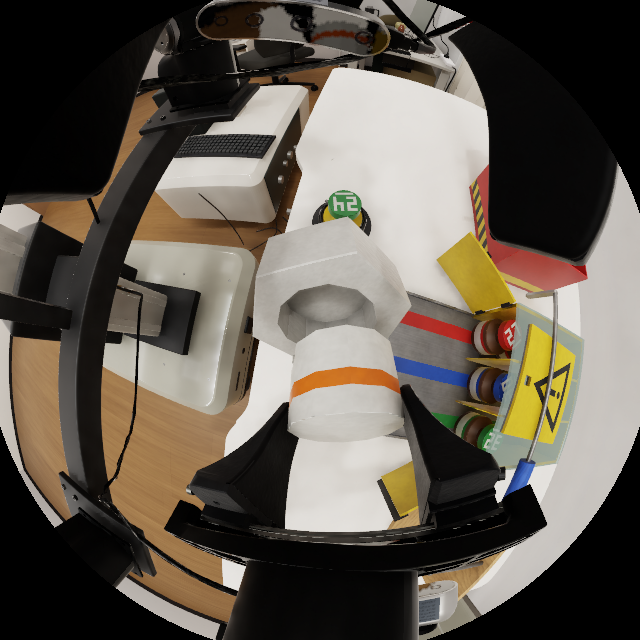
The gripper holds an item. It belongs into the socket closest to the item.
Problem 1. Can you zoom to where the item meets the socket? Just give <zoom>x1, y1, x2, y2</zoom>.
<zoom>250, 250, 470, 470</zoom>
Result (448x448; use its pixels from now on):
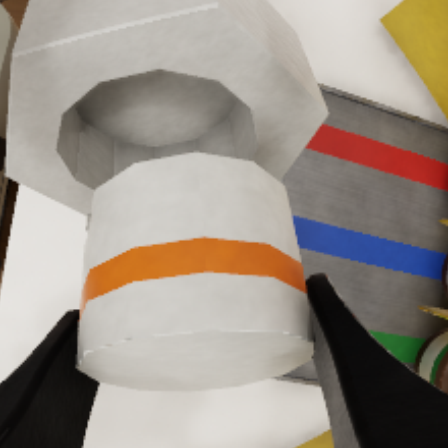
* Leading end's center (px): (188, 217)
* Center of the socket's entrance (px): (158, 148)
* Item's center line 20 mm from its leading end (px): (192, 275)
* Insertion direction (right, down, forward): [-0.01, -0.75, 0.66]
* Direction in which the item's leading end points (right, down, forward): [0.00, -0.75, 0.67]
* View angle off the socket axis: 50 deg
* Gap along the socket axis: 19.1 mm
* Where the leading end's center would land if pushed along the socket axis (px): (184, 169)
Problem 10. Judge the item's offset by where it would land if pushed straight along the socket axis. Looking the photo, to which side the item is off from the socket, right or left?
Right
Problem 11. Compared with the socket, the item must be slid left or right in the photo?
Left
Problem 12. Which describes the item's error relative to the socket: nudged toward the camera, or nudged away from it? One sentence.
It's nudged away from the camera.
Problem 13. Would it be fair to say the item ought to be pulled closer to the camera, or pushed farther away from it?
pulled
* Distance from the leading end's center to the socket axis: 14.6 mm
